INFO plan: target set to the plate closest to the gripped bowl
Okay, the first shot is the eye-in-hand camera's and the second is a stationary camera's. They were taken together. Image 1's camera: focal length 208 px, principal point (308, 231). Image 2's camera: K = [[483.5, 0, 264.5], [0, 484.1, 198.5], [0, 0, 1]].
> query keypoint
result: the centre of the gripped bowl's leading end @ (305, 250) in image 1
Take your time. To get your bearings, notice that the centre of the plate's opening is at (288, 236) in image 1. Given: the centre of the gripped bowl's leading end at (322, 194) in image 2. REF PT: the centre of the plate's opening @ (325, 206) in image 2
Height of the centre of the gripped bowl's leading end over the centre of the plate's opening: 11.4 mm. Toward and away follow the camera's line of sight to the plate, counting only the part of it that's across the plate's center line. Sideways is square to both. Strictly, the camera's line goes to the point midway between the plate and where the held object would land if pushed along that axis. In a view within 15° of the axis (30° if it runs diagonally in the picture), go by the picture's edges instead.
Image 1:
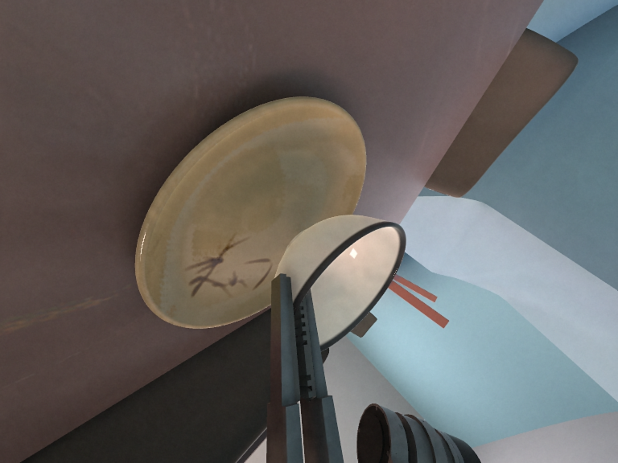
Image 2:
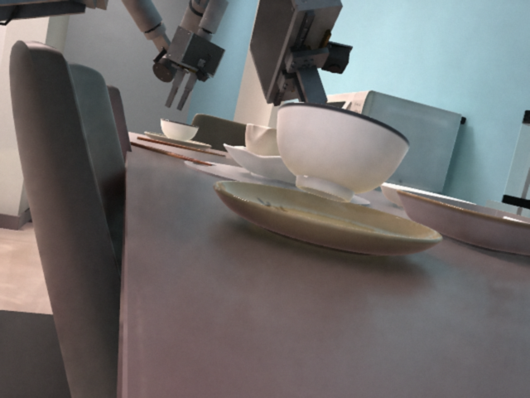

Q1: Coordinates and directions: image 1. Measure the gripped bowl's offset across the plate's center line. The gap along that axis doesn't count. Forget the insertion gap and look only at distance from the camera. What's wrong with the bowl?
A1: Too far from the camera.
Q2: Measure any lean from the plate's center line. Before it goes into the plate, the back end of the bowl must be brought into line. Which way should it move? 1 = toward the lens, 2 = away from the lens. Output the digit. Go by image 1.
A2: 2
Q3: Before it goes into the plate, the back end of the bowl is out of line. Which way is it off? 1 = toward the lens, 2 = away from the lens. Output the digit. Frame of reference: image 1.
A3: 1
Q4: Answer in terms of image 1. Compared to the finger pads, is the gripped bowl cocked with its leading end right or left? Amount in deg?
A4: left, 17°
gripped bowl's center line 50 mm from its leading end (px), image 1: (345, 287)
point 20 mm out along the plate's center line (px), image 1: (304, 251)
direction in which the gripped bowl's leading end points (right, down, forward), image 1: [-0.60, -0.48, 0.64]
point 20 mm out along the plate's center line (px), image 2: (330, 184)
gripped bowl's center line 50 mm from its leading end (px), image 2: (339, 138)
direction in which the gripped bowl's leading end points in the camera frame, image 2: [-0.30, 0.95, -0.07]
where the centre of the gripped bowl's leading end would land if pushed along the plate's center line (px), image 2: (319, 207)
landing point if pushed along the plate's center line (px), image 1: (297, 242)
